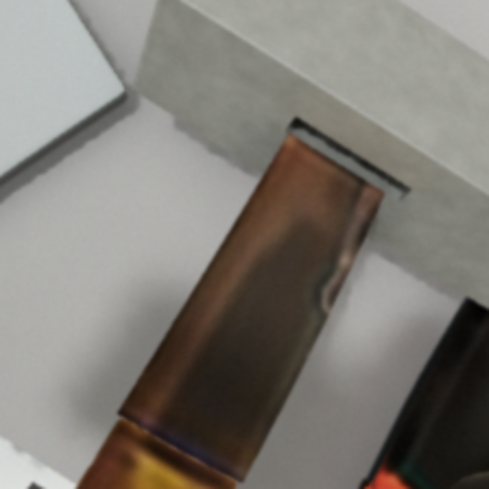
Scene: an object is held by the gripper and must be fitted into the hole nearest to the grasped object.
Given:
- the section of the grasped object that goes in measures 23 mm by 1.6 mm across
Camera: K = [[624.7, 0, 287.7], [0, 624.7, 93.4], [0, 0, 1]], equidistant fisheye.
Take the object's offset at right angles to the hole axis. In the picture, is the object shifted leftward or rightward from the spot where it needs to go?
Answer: It's shifted leftward.
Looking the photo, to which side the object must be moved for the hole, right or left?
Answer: Right
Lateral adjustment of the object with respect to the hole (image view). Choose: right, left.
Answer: Right
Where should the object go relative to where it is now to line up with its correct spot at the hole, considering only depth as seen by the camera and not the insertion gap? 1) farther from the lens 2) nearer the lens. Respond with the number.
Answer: 2
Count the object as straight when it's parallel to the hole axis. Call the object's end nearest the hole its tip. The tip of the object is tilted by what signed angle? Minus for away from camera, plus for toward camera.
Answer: +4.7°
